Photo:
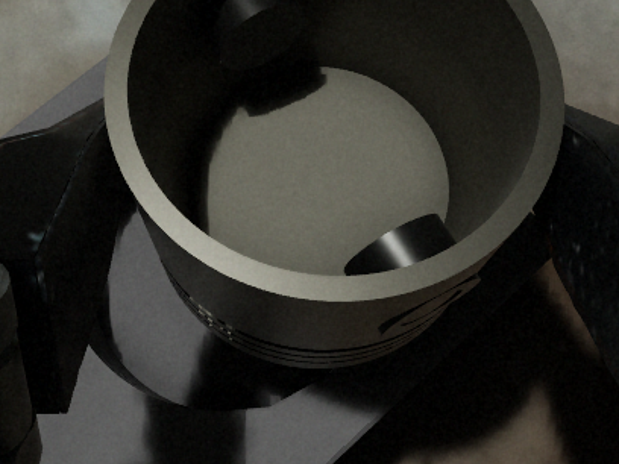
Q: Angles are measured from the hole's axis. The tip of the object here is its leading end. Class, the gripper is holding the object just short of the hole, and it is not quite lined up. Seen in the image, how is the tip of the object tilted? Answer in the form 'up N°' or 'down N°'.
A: down 5°
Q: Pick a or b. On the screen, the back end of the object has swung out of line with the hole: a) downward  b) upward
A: b
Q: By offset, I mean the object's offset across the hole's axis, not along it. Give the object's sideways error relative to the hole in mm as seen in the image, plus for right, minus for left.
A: +18.1 mm
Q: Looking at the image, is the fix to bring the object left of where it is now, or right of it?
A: The fix is to bring it left.
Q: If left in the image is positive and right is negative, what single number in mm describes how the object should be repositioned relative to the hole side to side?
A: +18.1 mm
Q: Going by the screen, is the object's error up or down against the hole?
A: The error is up on the screen.
